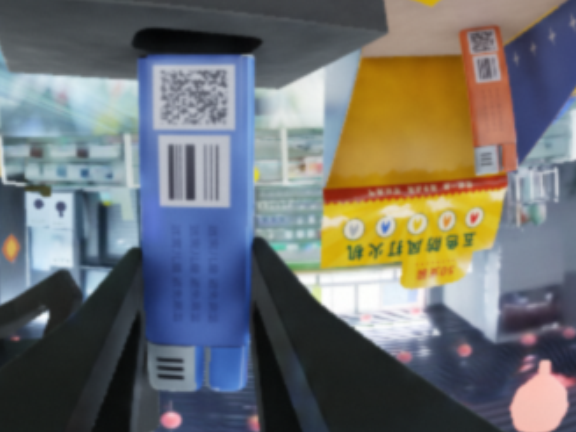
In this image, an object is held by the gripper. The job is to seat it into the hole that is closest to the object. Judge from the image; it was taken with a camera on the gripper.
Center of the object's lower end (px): (196, 55)
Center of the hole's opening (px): (196, 43)
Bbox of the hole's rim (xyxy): [128, 26, 269, 58]
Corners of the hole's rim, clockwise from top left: (139, 26), (269, 38), (243, 58), (128, 49)
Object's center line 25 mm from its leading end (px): (197, 169)
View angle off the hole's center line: 71 deg
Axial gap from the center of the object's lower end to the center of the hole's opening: 2.8 mm
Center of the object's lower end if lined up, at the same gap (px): (196, 55)
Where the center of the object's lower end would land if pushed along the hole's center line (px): (196, 43)

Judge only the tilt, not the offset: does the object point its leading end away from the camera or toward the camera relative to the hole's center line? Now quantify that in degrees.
15 deg toward

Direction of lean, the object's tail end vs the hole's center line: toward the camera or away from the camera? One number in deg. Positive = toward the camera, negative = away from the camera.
-15

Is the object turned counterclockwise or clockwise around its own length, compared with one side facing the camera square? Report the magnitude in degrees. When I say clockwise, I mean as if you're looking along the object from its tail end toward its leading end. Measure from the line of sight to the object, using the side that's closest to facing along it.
6 deg counterclockwise

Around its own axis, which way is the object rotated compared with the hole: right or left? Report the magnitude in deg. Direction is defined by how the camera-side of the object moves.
22 deg left

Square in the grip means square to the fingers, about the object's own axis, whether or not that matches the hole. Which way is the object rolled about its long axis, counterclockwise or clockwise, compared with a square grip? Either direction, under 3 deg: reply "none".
Counterclockwise
